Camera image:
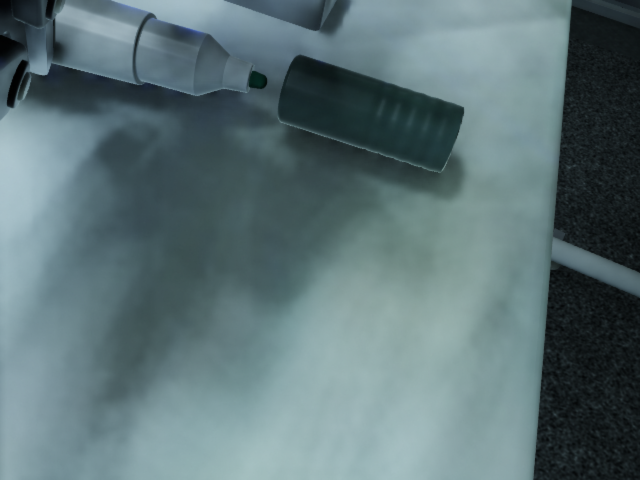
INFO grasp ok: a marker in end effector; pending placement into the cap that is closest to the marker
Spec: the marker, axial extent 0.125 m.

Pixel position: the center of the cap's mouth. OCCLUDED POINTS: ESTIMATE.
[288, 88]
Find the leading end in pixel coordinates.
[266, 83]
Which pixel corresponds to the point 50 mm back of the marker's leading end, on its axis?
[66, 27]
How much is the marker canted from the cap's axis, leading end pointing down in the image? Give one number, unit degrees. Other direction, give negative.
-2
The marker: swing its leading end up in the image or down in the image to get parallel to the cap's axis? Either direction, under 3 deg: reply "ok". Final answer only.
ok
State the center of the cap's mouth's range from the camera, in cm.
14.3 cm
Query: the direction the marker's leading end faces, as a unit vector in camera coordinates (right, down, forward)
[0.97, 0.26, 0.04]
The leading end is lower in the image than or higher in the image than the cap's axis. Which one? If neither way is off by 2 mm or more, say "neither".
neither
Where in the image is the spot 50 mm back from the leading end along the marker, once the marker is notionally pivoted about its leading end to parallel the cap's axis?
[80, 22]
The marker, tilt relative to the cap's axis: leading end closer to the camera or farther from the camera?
farther
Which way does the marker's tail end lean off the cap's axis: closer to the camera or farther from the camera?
closer
